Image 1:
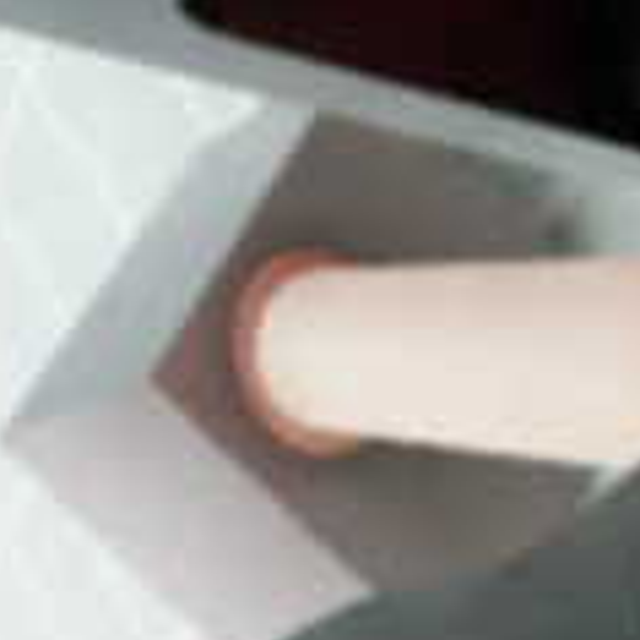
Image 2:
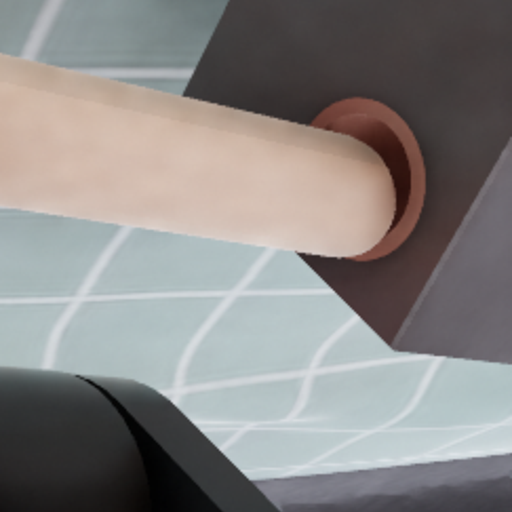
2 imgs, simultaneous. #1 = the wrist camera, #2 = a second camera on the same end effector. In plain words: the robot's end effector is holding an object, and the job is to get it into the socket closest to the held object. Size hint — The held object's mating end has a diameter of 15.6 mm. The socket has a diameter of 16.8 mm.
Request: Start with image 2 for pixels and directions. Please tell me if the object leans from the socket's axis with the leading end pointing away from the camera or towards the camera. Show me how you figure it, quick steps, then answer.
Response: Leading end at (348, 197)
50 mm back along its center line: (91, 146)
If it were straight, that would be at (29, 144)
The difference has a component of 55.0 px towards the camera
At about 5.43 px/mm, that's 55.0 / 5.43 = 10.1 mm
Its rear end leans asin(10.1 / 50) = 12° that way, so its leading end points away from the camera
Final answer: away
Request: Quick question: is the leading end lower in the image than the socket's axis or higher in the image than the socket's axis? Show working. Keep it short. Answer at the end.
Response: Leading end at (348, 197), socket at (356, 177)
Gap along the axis ≈ 2.0 mm
Pushed straight in, it lands at (359, 199)
Its miss has a component of 20.6 px down in the image
Scale that way ≈ 7.76 px/mm
Offset = 20.6 / 7.76 = 2.7 mm
Final answer: lower
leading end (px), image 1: (305, 347)
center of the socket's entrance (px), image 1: (316, 349)
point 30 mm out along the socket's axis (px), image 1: (485, 287)
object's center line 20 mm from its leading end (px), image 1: (413, 351)
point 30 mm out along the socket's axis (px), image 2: (175, 146)
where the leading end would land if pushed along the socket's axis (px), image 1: (296, 350)
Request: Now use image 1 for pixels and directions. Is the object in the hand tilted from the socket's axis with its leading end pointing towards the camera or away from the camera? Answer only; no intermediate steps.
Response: away
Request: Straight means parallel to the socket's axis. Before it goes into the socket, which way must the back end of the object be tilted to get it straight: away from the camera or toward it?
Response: The back end must be tilted 4° away from the camera.
